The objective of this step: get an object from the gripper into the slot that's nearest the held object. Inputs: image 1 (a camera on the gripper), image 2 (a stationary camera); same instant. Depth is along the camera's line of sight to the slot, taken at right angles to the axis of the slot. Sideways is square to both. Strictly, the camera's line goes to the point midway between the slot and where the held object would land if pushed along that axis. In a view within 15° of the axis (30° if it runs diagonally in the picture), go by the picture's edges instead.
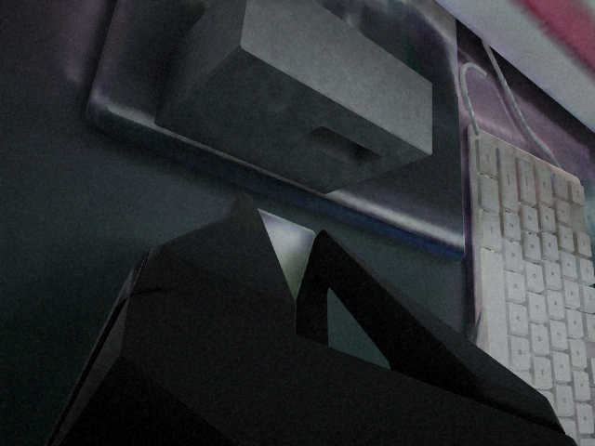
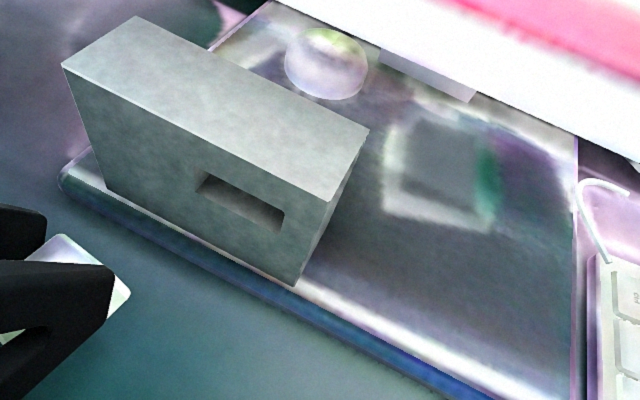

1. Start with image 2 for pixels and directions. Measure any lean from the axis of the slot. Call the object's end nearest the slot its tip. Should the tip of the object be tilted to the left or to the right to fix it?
The tip should be tilted to the left.
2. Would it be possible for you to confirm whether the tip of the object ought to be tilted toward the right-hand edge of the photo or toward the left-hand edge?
It ought to be tilted toward the left-hand edge.
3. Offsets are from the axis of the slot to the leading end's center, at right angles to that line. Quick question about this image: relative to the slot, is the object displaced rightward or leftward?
It's displaced leftward.
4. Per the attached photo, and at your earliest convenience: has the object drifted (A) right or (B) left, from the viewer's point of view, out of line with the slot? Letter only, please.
B
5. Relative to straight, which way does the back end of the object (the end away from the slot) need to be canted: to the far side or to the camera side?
Camera side
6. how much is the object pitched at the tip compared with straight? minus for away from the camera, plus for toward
+9°
